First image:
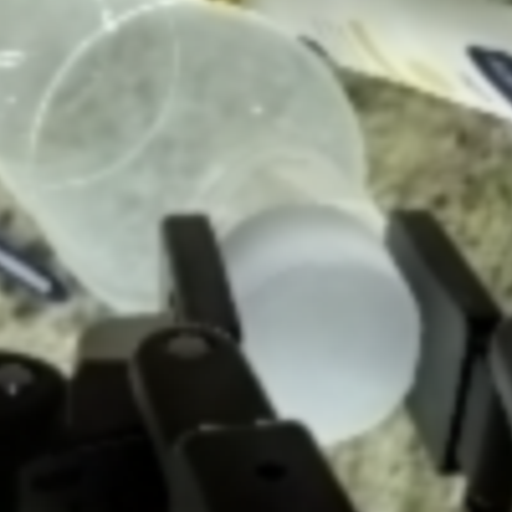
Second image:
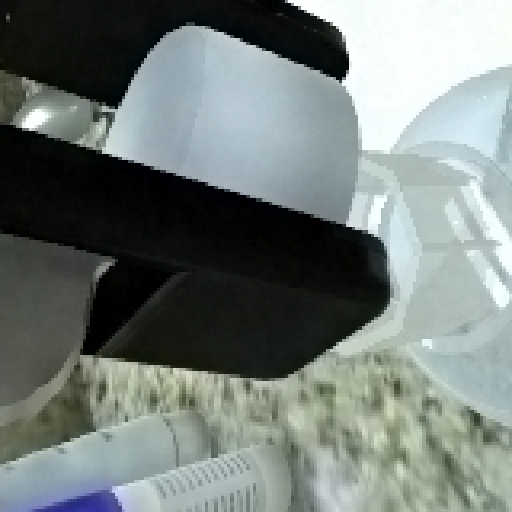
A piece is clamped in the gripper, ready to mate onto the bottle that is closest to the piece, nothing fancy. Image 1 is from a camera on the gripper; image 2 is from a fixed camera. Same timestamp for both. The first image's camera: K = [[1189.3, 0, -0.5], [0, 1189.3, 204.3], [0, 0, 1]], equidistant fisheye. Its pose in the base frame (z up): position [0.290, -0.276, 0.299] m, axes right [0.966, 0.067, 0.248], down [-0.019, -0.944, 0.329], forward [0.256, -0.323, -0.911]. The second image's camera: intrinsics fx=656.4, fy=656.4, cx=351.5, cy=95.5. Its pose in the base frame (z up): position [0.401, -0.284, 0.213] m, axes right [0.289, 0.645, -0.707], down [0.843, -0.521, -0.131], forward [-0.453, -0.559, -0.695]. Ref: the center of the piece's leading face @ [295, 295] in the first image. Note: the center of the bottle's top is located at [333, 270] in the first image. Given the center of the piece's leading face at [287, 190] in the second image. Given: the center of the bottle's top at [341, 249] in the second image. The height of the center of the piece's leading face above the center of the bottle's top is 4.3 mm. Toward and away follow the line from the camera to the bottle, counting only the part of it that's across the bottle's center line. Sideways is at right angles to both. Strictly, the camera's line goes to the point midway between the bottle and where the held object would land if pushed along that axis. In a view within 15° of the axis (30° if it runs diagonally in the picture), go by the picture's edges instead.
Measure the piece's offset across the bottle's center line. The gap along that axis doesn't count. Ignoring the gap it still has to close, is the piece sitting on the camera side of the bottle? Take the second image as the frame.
No
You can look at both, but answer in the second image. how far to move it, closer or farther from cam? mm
closer, 4.9 mm
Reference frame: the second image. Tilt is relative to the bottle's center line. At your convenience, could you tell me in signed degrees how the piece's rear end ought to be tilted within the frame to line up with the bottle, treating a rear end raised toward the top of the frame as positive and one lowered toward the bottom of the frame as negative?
-13°
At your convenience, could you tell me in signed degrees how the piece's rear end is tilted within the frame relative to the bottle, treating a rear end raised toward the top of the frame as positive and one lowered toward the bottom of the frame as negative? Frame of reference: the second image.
+13°
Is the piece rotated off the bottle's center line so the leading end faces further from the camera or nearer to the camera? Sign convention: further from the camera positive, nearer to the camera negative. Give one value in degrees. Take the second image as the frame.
-10
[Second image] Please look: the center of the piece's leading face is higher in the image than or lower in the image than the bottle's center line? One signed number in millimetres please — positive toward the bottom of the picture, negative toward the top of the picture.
-6.9
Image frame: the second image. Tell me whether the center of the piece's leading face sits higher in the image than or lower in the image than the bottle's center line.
Higher
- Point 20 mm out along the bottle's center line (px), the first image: [404, 326]
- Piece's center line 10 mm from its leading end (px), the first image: [309, 328]
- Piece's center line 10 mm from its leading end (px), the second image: [211, 166]
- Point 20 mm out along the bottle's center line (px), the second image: [191, 256]
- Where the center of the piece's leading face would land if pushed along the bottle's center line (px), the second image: [314, 191]
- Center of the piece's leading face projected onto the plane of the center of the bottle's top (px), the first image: [282, 283]
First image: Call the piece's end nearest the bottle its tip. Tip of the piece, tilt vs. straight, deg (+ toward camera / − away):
-11°
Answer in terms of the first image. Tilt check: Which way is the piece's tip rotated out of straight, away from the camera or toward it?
The tip is rotated 11° away from the camera.
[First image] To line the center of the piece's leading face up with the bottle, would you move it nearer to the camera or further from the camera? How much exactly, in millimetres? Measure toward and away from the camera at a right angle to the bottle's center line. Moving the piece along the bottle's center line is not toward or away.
Further, 5.8 mm
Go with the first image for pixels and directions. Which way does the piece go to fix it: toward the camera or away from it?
Away from the camera, 5.8 mm.
